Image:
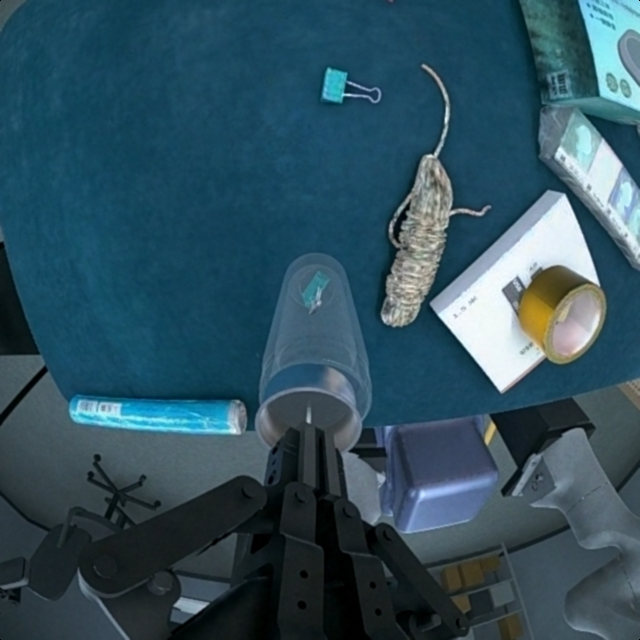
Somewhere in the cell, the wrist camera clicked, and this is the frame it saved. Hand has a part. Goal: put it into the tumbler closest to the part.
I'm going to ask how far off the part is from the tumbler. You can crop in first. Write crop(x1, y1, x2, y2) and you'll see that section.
crop(210, 300, 430, 520)
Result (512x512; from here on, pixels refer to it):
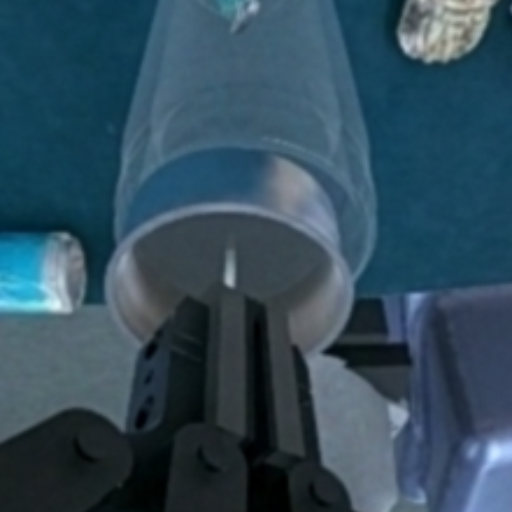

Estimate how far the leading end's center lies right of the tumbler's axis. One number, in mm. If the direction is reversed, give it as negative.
-3.2

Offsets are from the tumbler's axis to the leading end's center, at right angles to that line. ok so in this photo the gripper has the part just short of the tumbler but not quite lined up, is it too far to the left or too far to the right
too far to the left

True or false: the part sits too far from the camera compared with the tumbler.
False

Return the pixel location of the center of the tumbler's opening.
(245, 243)

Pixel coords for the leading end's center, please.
(231, 234)

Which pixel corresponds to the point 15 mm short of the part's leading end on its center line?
(229, 279)

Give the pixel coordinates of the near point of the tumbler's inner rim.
(247, 149)

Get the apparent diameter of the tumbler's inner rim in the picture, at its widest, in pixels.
231 px

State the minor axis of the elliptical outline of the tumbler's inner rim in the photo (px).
167 px

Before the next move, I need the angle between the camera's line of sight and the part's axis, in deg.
40°

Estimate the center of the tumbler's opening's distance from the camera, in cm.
17.0 cm

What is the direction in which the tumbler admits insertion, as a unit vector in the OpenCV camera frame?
[-0.01, -0.46, 0.89]

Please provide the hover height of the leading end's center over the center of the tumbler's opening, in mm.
2.8 mm

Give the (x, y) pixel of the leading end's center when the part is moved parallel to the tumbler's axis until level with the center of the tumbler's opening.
(231, 226)
